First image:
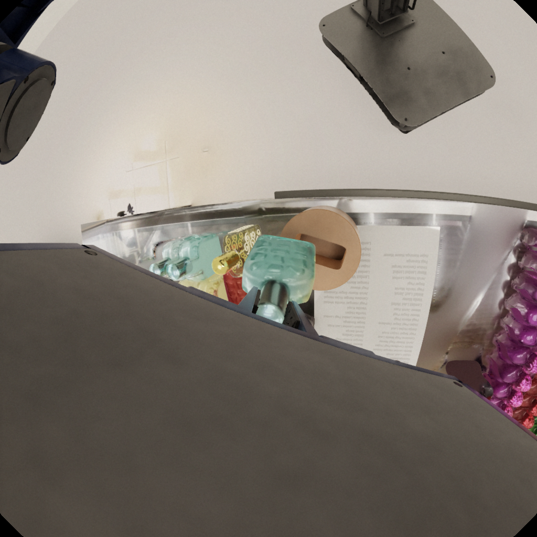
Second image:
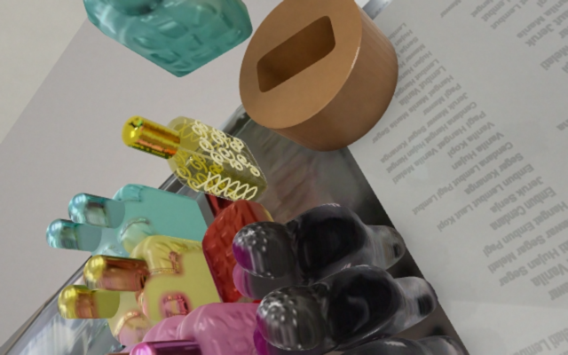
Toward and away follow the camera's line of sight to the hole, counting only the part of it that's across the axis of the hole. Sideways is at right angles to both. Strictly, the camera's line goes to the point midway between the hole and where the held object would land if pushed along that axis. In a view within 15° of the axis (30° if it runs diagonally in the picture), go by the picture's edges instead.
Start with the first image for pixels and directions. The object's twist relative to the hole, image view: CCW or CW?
CCW
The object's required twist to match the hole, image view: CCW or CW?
CW
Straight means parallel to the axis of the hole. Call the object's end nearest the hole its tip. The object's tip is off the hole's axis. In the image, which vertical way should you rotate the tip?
Down
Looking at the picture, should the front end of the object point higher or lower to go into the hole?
lower
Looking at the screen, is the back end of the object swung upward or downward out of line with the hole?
downward
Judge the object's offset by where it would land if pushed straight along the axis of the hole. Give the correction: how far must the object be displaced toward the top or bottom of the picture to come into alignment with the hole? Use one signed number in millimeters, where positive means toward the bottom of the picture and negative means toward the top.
+10.9 mm
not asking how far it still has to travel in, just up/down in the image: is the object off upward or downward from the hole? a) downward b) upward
b
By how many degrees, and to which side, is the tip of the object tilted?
9° to the left
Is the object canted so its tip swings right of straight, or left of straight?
Left
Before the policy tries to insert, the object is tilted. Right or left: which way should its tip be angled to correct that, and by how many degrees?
Right, 9 degrees
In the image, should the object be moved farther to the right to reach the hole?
Yes
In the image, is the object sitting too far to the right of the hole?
No
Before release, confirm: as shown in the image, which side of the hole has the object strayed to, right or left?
Left
